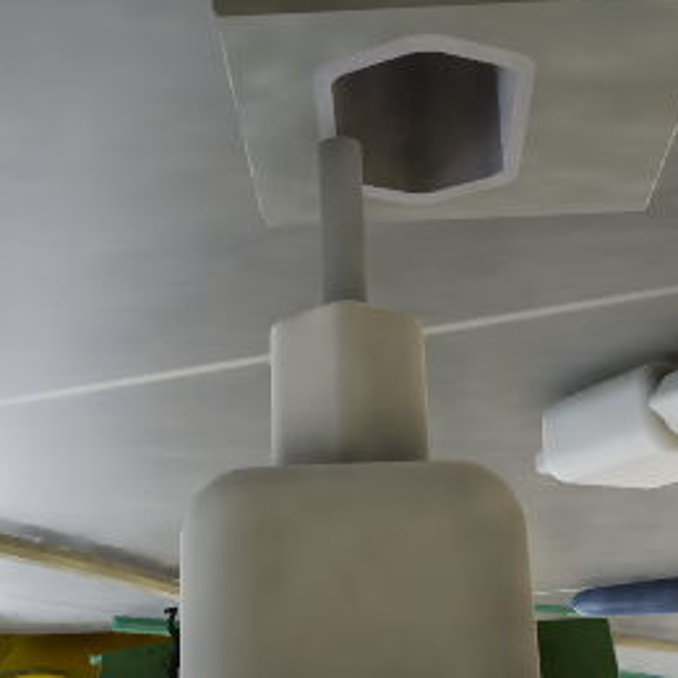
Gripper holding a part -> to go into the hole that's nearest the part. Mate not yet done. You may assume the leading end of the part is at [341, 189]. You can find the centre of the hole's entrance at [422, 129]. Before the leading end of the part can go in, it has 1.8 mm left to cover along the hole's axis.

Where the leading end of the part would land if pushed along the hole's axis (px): [341, 172]
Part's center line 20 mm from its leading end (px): [349, 389]

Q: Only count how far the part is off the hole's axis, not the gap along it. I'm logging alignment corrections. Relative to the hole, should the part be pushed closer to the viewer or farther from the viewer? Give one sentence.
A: It should be pushed closer to the viewer.

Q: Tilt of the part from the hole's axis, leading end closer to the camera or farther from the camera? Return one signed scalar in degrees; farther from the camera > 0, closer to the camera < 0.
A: 6

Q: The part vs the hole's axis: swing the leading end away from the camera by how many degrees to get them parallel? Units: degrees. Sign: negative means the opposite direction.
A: -6
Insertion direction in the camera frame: [-0.02, -0.93, 0.36]
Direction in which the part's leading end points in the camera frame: [-0.02, -0.89, 0.45]
